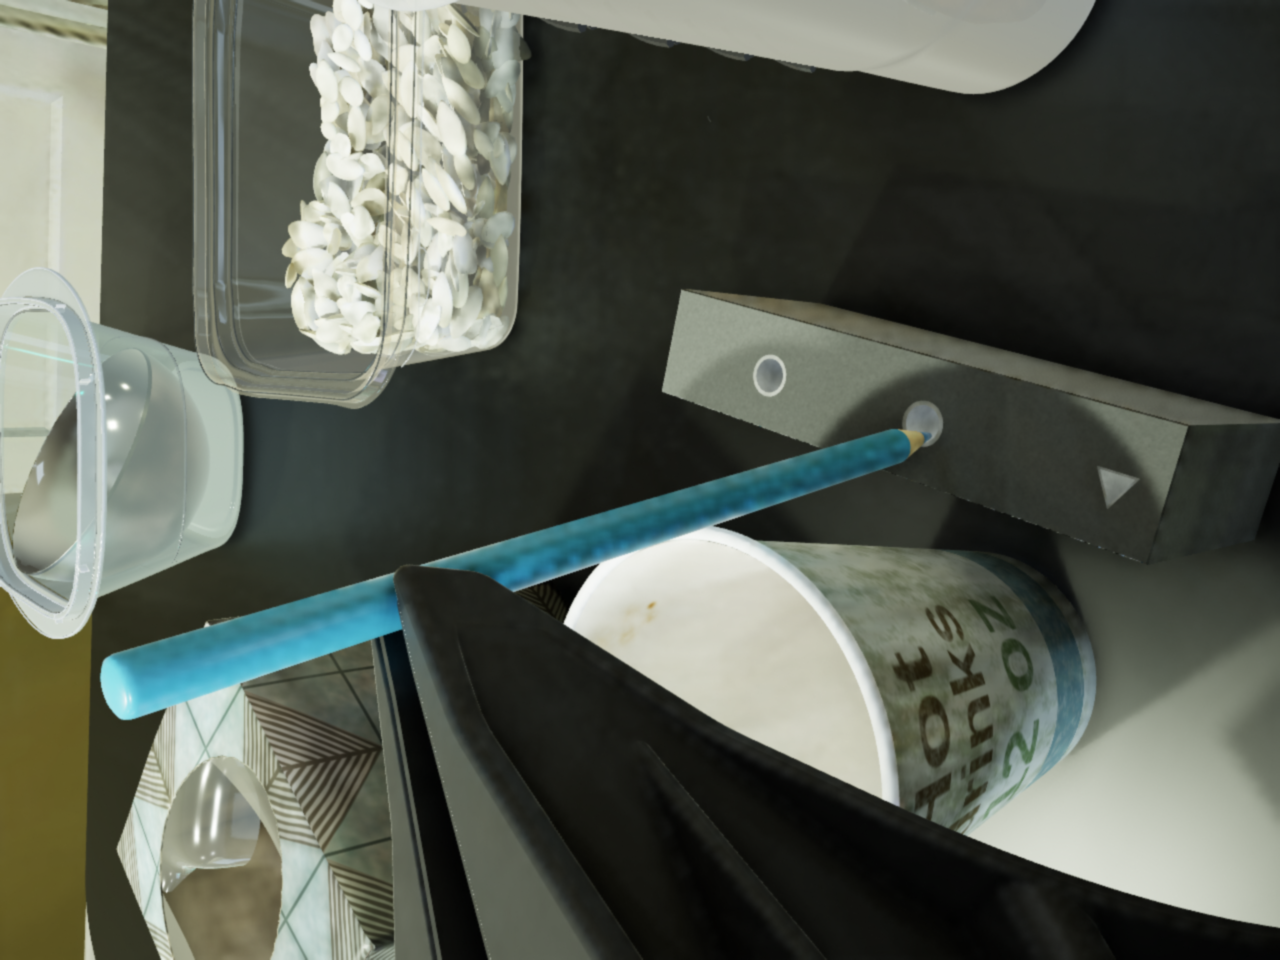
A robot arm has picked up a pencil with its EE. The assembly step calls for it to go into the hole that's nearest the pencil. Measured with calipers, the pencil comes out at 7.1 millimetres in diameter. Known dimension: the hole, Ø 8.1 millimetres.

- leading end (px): [929, 435]
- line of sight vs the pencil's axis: 29 deg
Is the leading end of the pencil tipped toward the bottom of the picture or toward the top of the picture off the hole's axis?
up
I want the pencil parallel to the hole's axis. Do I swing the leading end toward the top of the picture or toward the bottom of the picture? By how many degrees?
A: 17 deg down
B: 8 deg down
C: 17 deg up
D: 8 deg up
B
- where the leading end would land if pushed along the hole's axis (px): [935, 435]
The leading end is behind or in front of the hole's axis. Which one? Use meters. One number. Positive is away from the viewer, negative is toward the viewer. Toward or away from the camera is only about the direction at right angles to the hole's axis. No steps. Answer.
-0.0032
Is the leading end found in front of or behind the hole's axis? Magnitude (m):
in front, 0.0032 m
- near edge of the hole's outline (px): [939, 423]
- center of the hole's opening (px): [922, 423]
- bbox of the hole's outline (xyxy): [906, 405, 939, 442]
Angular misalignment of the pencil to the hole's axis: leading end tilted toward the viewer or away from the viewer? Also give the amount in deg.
away, 3 deg
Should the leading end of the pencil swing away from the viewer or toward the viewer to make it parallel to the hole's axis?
toward
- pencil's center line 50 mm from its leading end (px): [795, 476]
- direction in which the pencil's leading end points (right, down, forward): [0.66, -0.18, 0.73]
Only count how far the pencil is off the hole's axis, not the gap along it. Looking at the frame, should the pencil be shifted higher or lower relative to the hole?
Higher
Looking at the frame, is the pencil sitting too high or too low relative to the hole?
Too low
